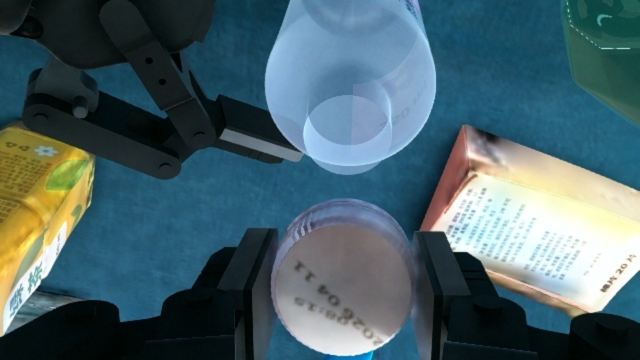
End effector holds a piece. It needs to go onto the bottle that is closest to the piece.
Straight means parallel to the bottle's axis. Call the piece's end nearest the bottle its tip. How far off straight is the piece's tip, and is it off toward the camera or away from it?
20°, away from the camera

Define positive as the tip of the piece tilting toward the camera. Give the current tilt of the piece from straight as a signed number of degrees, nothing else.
-20

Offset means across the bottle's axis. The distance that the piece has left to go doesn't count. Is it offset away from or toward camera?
Away

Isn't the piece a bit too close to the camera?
No
